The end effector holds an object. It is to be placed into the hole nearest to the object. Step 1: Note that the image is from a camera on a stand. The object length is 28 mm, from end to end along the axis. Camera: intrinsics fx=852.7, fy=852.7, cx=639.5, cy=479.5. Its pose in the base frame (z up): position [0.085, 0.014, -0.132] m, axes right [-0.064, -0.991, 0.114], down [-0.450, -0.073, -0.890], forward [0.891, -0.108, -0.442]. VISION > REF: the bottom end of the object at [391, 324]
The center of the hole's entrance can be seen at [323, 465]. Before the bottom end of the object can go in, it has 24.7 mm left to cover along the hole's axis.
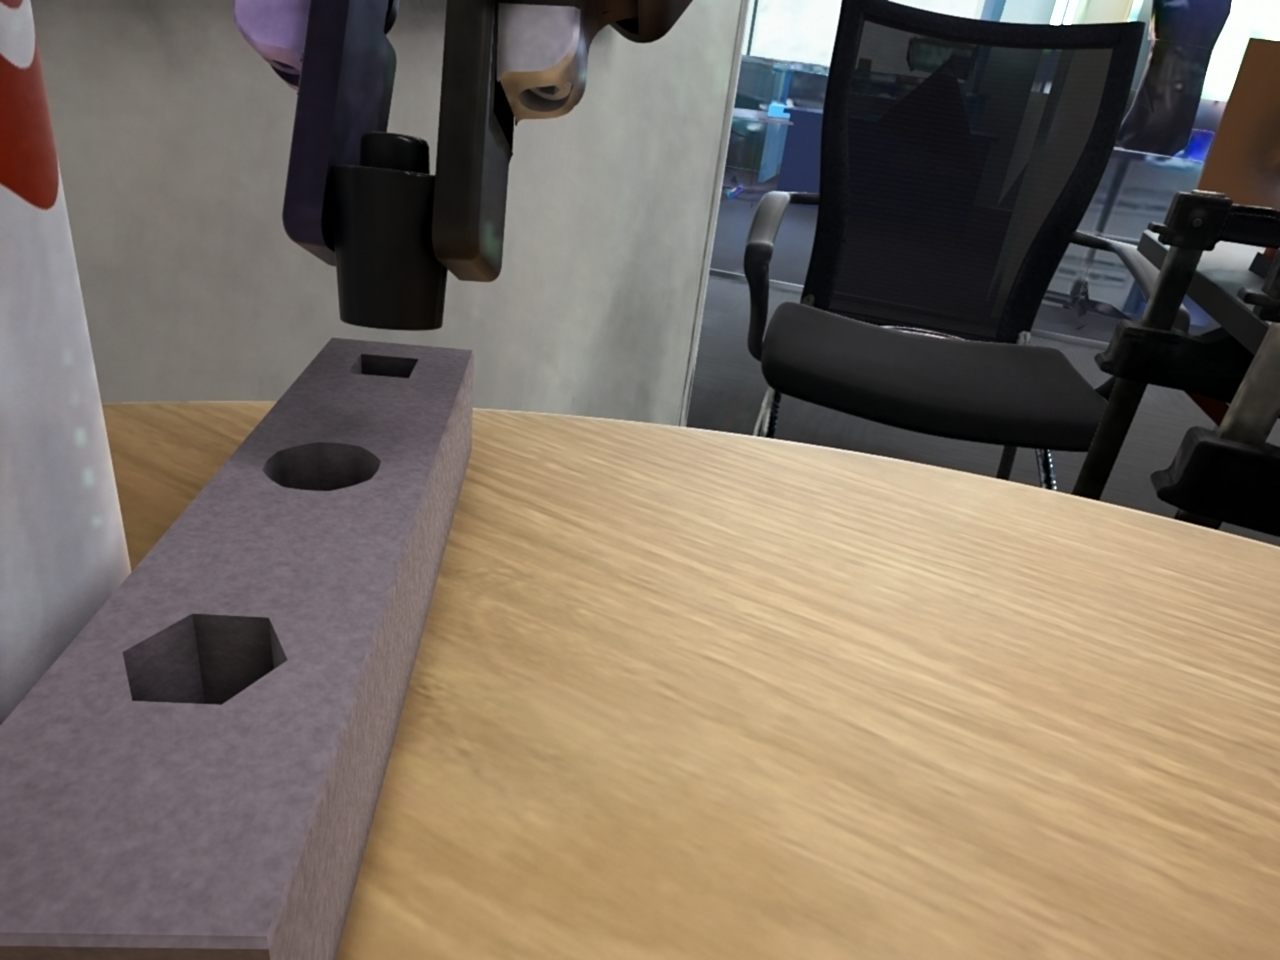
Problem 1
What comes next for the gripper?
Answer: Tilt the object's rear end 2° to the left and 11° nearer to the camera, pivoting on its leading end. Move the object 11.4 mm to the left. Then push it straight in.
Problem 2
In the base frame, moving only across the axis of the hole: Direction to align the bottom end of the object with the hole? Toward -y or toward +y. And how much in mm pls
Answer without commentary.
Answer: +y, 11.2 mm
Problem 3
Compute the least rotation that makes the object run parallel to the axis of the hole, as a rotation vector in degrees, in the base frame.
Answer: [0, -11, 0]
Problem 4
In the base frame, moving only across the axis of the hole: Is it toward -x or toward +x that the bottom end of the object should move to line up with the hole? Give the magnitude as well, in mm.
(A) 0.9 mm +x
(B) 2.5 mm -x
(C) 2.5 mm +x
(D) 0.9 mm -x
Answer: B
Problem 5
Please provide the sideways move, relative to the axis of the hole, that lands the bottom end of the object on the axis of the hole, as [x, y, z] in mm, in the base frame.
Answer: [-2.5, 11.2, 0.0]
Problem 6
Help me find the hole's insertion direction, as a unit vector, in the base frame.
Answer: [0.00, 0.00, -1.00]
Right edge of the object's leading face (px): [442, 327]
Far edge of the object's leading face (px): [389, 318]
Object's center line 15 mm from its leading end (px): [393, 226]
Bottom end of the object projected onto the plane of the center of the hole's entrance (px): [394, 463]
